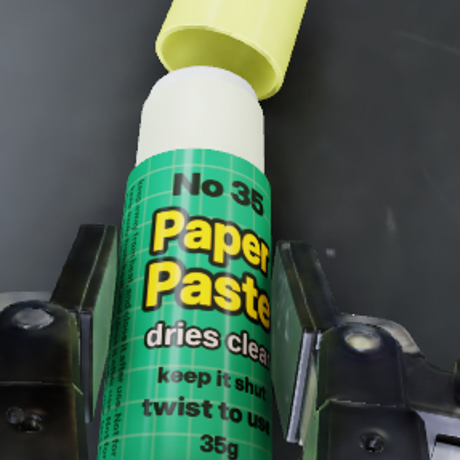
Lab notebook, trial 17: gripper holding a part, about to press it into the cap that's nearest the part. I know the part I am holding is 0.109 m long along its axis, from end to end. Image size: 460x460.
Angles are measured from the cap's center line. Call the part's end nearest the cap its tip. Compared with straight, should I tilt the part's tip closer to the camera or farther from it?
Closer to the camera.
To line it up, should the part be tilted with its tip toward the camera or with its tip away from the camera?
Tilt it 16° with its tip toward the camera.
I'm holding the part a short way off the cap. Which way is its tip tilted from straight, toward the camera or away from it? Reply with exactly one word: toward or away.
away
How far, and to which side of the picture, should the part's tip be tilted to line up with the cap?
13° to the right
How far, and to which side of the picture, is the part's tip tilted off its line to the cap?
13° to the left
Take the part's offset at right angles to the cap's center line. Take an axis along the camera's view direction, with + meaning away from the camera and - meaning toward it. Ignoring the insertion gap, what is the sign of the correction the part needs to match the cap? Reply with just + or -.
-
